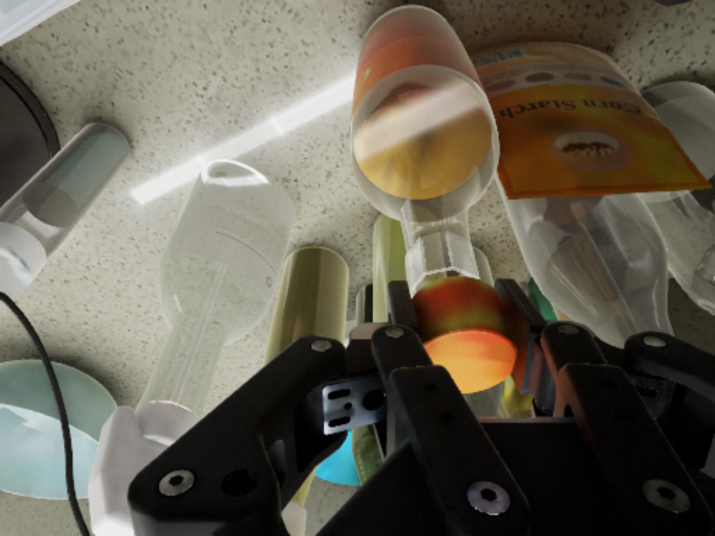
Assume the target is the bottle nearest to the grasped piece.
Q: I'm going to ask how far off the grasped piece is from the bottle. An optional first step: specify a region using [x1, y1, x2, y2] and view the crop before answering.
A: [360, 240, 530, 410]
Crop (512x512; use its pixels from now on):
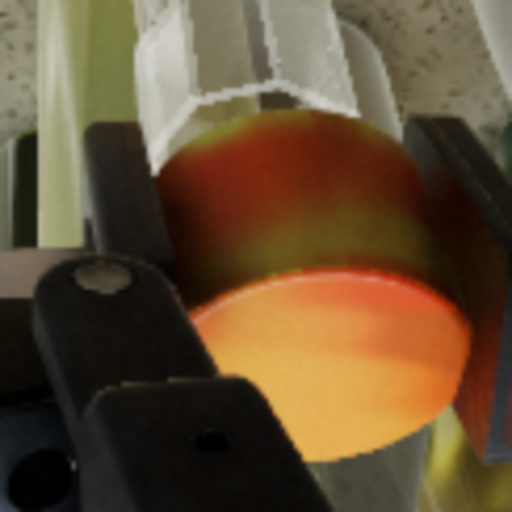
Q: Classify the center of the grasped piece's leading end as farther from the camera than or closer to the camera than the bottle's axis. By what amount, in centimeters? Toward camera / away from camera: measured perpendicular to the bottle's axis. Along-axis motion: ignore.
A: 0.20 cm farther
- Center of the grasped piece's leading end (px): (280, 206)
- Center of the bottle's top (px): (256, 165)
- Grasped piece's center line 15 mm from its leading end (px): (300, 314)
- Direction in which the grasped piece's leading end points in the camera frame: [0.00, -0.66, 0.75]
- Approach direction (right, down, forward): [0.03, -0.65, 0.76]
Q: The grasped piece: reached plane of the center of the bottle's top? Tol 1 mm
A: No
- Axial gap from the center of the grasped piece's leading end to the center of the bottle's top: 0.48 cm
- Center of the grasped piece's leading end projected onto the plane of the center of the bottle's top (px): (274, 176)
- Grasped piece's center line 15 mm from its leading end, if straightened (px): (297, 312)
